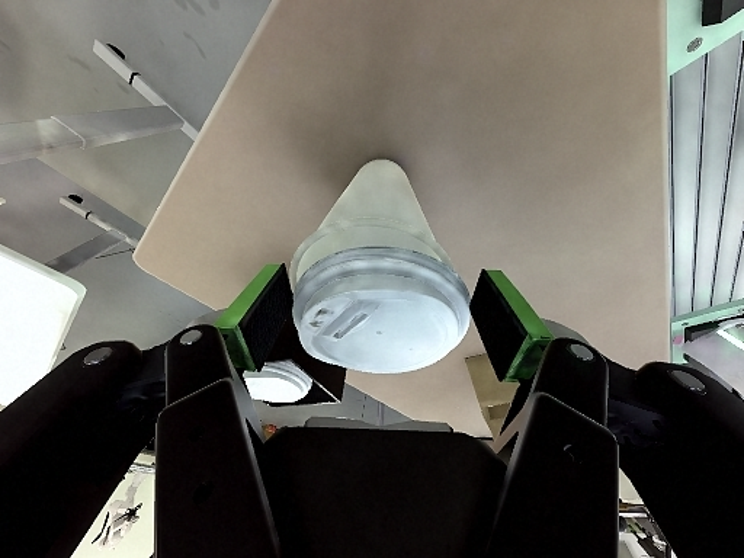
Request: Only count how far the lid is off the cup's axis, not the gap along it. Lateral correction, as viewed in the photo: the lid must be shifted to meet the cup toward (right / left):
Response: Left
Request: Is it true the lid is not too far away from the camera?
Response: No
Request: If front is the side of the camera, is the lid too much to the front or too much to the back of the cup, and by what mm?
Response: Too much to the back, 7.8 mm.
